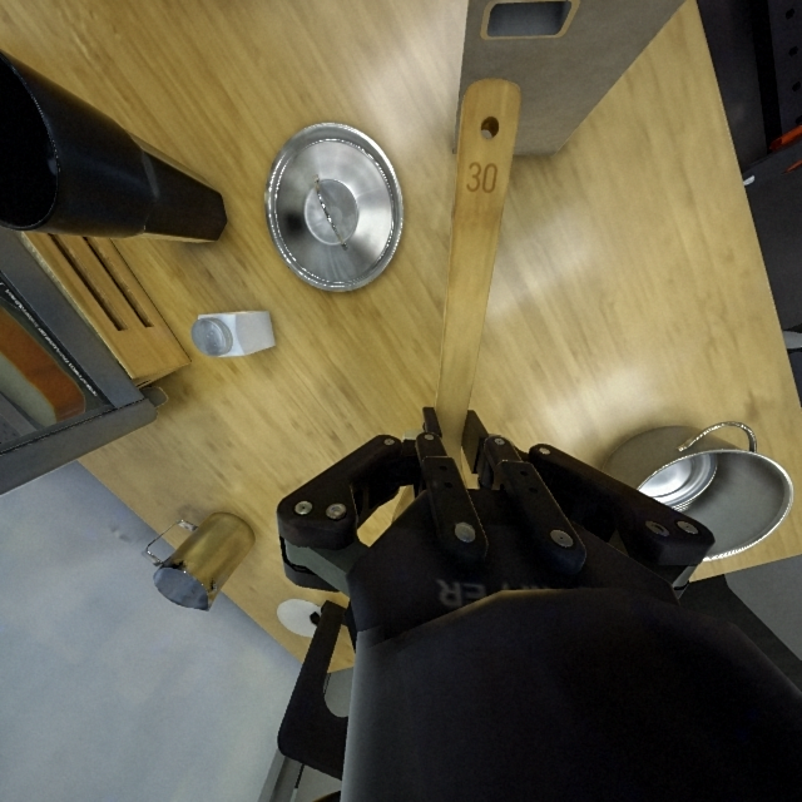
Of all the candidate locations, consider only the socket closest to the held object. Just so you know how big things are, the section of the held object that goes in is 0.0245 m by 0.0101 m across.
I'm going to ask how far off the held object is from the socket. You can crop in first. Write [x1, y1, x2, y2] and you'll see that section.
[350, 0, 780, 430]
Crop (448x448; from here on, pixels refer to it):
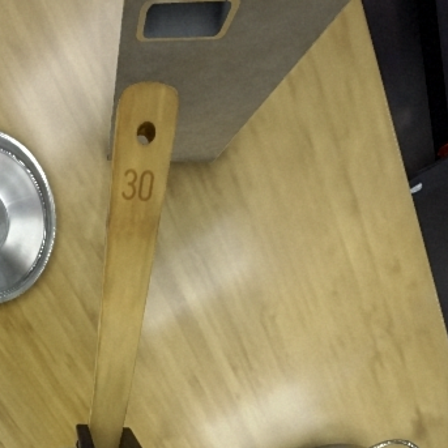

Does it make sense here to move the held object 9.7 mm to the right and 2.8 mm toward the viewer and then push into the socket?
Not yet. Tilt the held object's back end 2° away from the viewer, pivoting on its leading end. Roll it 7° anticlockwise, as seen from its back end. Then make that move, and guide it straight in.

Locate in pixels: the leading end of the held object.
[149, 87]

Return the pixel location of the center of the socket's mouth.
[184, 20]

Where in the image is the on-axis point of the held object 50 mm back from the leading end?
[130, 228]

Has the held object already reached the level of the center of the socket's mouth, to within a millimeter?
no

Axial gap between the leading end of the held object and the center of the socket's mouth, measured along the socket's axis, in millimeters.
16.2 mm

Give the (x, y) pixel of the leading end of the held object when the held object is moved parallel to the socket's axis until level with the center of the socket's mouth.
[157, 30]
